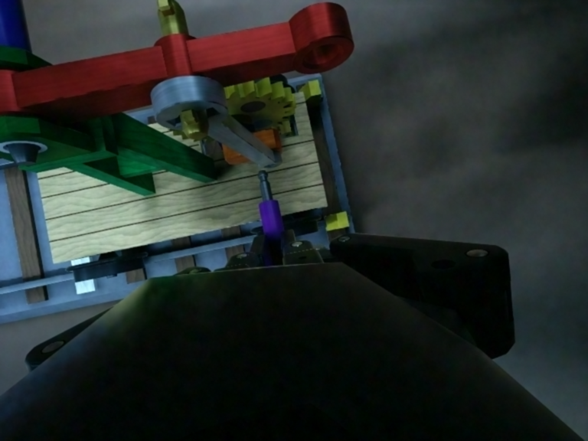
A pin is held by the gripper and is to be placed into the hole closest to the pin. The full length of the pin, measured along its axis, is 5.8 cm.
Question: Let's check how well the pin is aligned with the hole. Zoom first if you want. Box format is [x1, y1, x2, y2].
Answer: [220, 150, 320, 250]
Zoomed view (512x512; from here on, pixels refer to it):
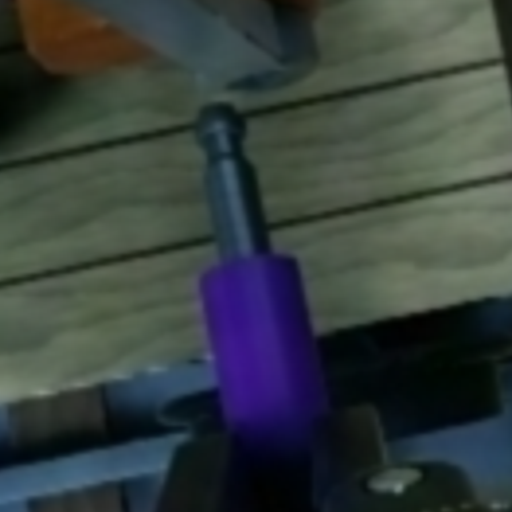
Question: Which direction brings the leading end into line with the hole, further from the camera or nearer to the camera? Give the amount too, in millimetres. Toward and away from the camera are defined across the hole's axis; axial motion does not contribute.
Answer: Hard to tell from this view: probably between 0 mm and 10 mm further. A closer look or another angle would help.
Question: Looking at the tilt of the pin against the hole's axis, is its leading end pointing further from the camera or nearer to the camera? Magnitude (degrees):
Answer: 12.5 degrees further
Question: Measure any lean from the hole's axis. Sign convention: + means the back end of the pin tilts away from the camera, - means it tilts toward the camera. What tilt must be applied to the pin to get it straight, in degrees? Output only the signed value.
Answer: +12.5
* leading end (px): (215, 109)
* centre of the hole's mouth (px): (259, 80)
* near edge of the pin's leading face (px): (213, 100)
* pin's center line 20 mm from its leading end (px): (249, 274)
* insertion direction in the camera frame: [-0.21, -0.98, 0.02]
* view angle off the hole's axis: 78.5 degrees
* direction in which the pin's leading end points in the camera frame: [-0.21, -0.95, 0.24]
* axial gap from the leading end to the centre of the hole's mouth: 3 mm
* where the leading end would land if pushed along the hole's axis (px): (209, 81)
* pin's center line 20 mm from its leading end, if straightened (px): (252, 281)
